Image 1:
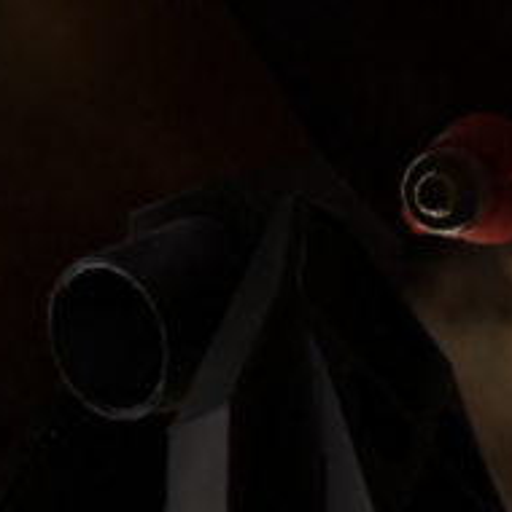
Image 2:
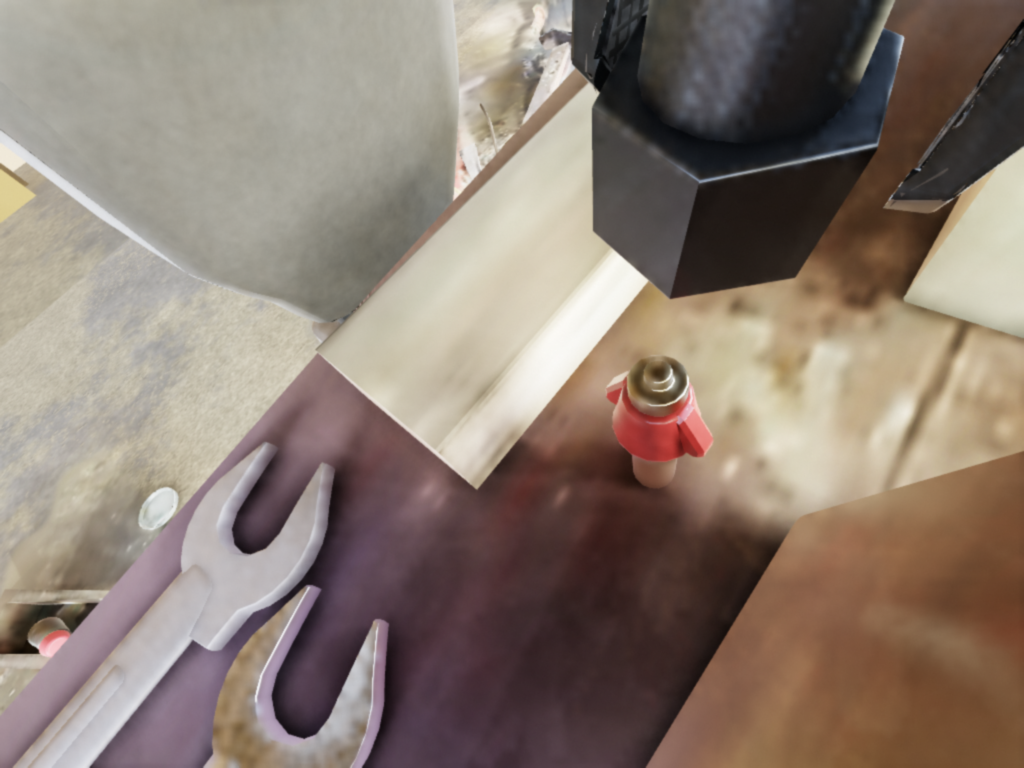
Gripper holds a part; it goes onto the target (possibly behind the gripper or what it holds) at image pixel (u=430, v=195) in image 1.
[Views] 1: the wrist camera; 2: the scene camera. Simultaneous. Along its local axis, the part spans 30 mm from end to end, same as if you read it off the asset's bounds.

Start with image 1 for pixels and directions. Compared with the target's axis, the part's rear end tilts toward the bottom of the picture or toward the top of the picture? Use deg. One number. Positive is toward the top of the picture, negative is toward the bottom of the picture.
0

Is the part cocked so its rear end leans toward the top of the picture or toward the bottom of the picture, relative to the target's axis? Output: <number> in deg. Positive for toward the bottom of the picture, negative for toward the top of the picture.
0

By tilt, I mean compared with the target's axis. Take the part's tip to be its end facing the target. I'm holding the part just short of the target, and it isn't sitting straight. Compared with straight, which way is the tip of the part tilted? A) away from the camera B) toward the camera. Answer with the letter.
B

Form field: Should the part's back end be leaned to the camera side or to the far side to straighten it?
The back end should be leaned 7° to the camera side.

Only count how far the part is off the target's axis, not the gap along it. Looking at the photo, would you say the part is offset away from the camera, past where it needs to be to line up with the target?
Yes

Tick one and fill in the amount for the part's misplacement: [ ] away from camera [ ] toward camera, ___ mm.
Away from camera, 2 mm
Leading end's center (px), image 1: (304, 271)
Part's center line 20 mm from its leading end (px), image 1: (180, 314)
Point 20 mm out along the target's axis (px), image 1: (364, 215)
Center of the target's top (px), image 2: (658, 370)
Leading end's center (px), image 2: (702, 213)
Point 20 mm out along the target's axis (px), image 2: (661, 297)
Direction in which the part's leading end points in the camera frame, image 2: [0.17, 0.40, 0.90]
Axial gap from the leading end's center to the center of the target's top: 33 mm
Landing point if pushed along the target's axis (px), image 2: (682, 365)
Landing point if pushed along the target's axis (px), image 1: (425, 228)
